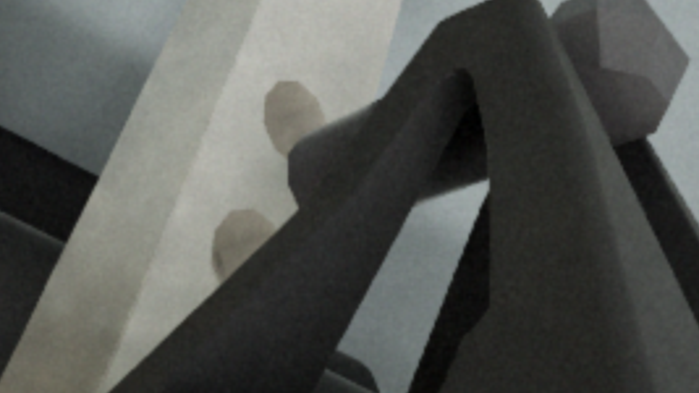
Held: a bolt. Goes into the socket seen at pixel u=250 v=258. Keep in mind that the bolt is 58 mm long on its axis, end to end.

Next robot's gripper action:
Swing the bolt's back end 3° down in the image and 3° toward the camera, pivoting on its leading end. Move the bolt 7.9 mm down in the image and 10.7 mm away from the camera. Then guide it straight in.

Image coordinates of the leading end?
[324, 183]

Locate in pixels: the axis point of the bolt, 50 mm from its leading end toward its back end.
[616, 63]

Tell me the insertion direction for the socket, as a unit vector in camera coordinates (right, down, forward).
[-0.74, 0.35, 0.58]

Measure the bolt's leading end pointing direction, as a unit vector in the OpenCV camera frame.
[-0.75, 0.40, 0.52]

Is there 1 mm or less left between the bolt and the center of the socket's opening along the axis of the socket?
no

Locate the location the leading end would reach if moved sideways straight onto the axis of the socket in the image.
[381, 220]
